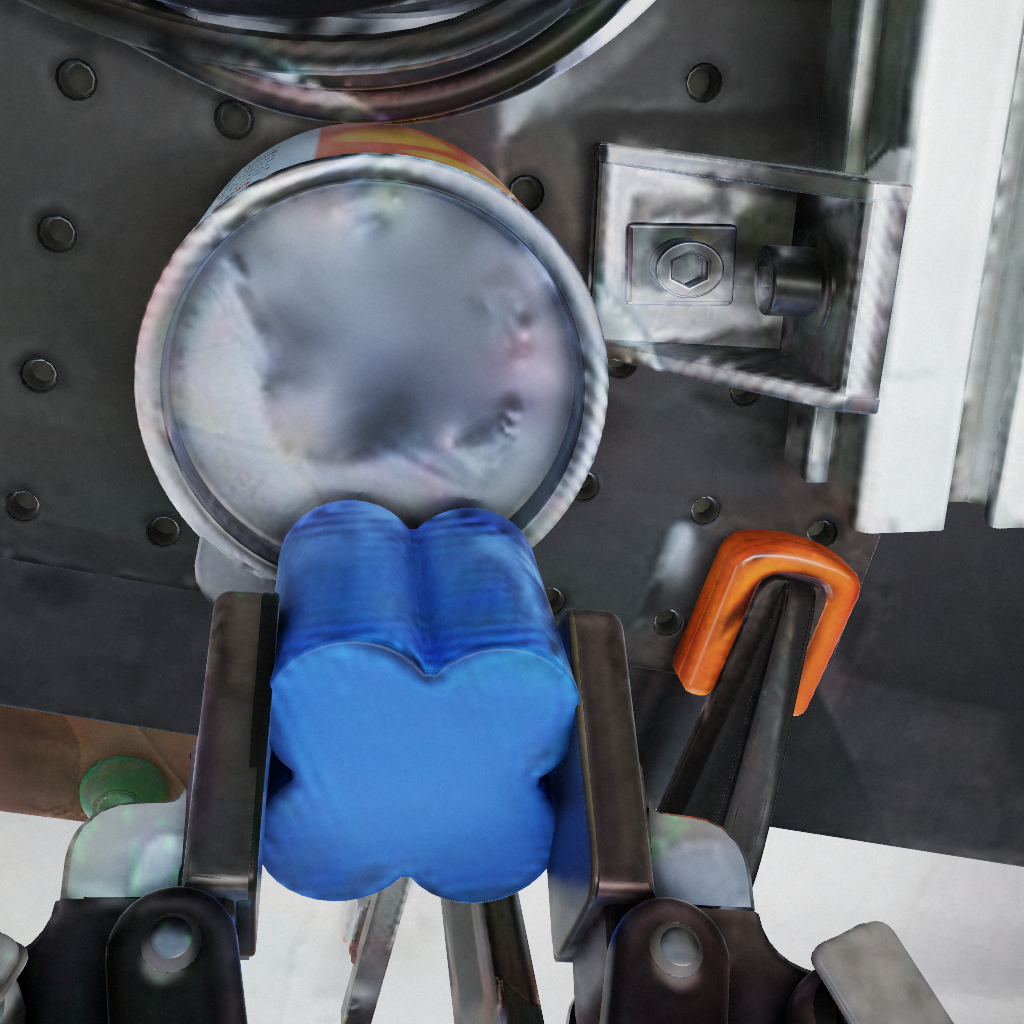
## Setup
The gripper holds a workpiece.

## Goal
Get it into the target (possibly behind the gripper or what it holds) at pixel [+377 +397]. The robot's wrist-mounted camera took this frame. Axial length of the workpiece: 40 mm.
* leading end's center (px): (403, 617)
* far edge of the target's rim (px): (396, 584)
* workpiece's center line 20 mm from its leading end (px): (409, 689)
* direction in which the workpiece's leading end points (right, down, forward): [-0.13, -0.40, 0.91]
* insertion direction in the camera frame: [-0.13, -0.39, 0.91]
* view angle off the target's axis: 17.4°
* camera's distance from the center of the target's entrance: 16.8 cm
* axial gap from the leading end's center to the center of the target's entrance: 1.2 mm
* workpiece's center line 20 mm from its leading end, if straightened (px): (410, 688)
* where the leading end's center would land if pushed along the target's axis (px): (402, 614)
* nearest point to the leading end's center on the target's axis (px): (377, 399)

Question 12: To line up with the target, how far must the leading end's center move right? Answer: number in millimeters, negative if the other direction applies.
-0.4

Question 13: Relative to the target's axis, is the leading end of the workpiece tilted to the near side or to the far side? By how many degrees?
0.7° to the near side

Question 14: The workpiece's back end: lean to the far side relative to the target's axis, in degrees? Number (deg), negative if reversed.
0.7

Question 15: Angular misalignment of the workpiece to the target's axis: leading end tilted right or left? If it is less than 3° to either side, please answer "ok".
ok

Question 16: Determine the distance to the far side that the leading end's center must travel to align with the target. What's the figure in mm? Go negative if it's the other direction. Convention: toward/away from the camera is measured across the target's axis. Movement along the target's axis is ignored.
-33.7
